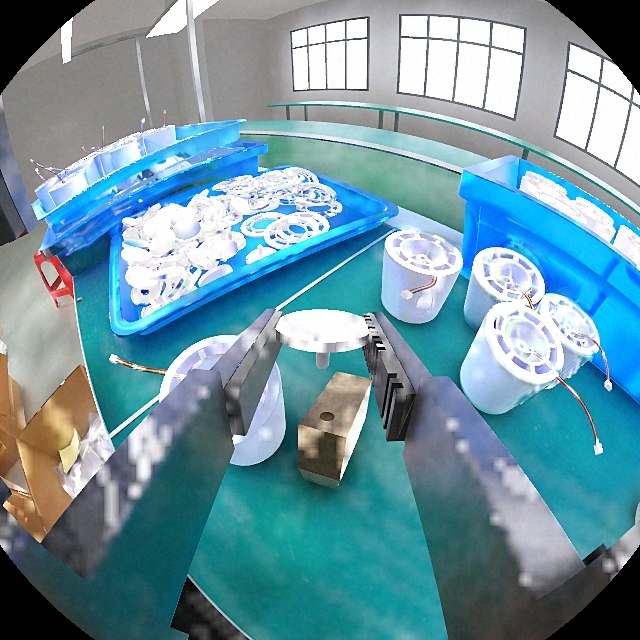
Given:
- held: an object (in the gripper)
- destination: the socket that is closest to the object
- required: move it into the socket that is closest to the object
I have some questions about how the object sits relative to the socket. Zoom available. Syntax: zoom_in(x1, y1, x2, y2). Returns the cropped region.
zoom_in(250, 310, 390, 450)
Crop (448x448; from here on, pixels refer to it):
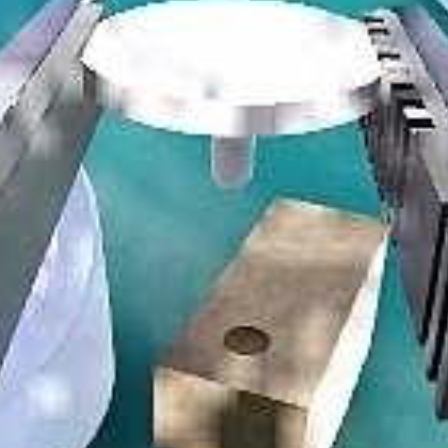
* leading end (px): (231, 182)
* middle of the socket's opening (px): (246, 340)
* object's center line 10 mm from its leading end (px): (234, 98)
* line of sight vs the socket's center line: 51°
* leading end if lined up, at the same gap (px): (260, 182)
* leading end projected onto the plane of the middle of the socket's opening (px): (220, 340)
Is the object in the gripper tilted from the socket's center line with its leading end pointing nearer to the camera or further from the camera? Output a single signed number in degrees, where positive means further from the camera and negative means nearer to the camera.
-1
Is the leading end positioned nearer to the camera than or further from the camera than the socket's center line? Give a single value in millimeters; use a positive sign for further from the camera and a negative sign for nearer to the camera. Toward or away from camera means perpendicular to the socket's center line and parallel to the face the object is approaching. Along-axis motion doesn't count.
-0.4
